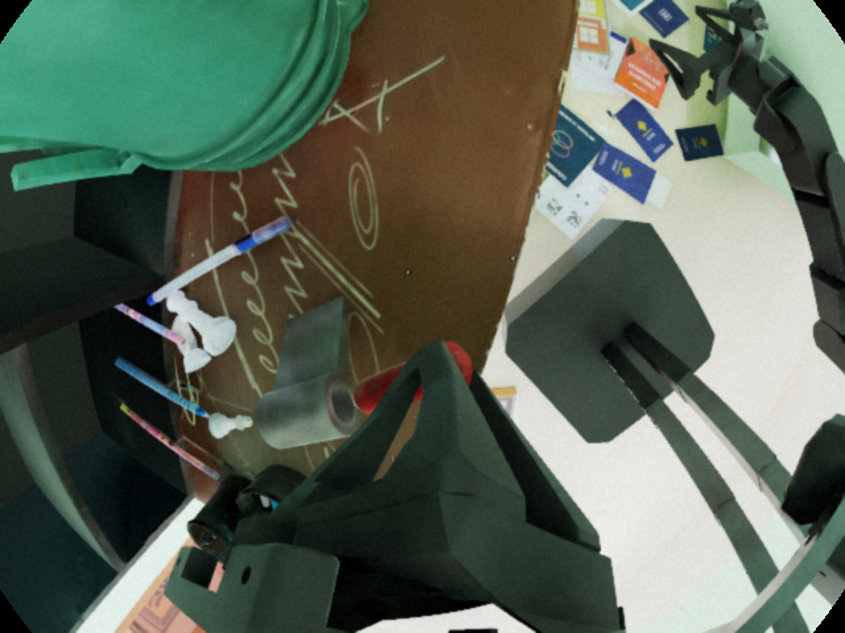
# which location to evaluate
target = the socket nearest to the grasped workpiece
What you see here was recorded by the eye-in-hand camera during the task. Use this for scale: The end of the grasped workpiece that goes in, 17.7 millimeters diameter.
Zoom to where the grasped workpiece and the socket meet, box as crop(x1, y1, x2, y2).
crop(310, 320, 450, 460)
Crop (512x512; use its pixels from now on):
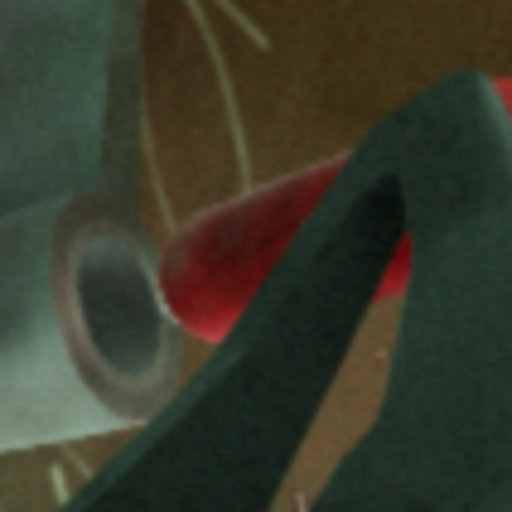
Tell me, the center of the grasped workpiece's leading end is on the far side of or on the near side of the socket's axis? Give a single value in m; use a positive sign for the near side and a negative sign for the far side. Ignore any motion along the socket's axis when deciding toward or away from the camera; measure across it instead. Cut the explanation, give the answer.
-0.0081
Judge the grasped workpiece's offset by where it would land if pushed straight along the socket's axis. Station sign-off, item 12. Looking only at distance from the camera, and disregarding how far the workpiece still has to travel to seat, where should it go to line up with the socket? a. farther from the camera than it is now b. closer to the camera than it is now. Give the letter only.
b
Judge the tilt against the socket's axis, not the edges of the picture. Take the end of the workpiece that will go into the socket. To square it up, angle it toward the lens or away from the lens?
Toward the lens
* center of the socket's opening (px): [120, 305]
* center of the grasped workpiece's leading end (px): [180, 292]
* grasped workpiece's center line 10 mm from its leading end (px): [222, 277]
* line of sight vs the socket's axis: 59 deg
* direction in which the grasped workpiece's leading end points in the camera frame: [-0.68, 0.37, 0.64]
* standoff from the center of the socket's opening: 0.0048 m
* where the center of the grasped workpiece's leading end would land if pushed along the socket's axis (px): [150, 300]
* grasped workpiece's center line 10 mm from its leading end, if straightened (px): [244, 274]
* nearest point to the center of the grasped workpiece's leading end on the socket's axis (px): [151, 297]
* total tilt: 26 deg
